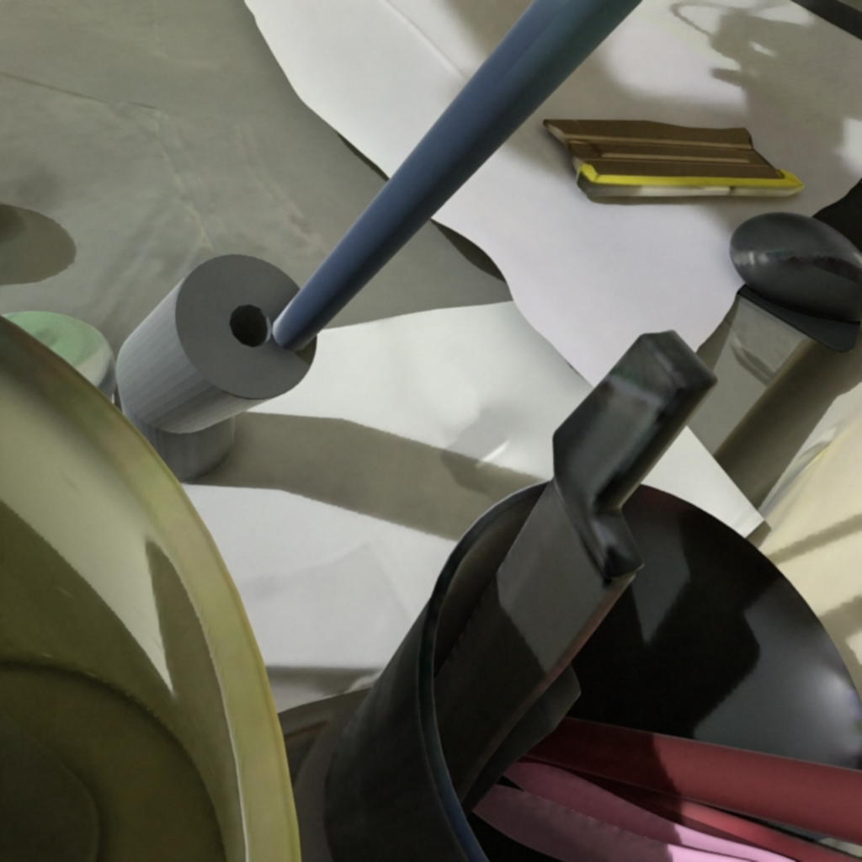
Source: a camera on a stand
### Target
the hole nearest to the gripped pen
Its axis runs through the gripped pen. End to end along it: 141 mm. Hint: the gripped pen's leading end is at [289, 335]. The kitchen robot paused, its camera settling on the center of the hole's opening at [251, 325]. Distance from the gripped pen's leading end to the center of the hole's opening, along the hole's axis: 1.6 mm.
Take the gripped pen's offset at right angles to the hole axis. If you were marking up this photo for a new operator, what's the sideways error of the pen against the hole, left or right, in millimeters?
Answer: Right, 8 mm
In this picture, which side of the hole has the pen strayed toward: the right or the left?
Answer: It has strayed toward the right.
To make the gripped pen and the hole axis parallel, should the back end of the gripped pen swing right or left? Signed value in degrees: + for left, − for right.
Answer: -5
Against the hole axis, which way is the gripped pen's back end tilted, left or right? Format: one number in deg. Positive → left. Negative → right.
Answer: 5
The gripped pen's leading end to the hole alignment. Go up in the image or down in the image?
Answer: Up
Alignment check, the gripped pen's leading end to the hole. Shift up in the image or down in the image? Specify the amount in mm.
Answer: 1 mm up
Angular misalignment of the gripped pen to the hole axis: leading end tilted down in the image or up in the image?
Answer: Down
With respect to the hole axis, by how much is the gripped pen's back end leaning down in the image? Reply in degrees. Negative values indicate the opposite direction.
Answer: -7
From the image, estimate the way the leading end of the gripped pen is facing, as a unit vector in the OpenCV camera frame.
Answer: [-0.52, 0.27, 0.81]
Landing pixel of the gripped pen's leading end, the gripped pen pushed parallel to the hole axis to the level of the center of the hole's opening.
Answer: [286, 336]
